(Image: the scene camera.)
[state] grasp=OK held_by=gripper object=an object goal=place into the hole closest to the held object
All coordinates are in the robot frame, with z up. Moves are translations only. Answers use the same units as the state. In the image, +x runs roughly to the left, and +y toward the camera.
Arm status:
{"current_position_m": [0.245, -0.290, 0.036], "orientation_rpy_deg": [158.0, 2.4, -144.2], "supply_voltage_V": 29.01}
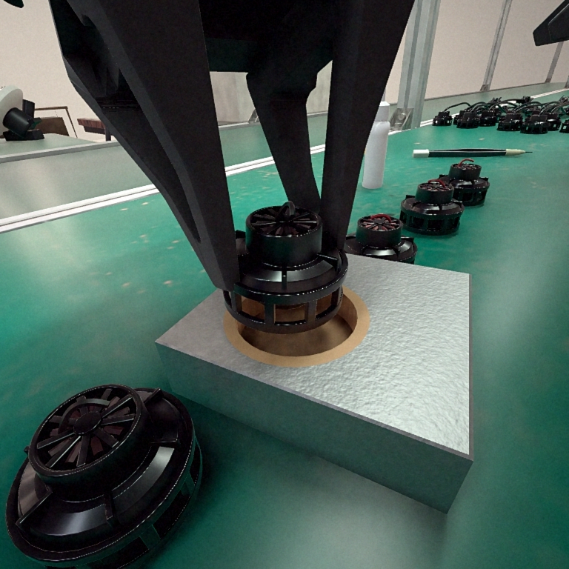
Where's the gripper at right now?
[0.245, -0.290, 0.036]

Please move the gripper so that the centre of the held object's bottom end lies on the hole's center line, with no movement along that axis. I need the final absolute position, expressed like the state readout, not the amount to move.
[0.241, -0.286, 0.036]

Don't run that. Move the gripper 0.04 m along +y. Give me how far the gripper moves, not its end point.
[0.000, 0.040, 0.000]
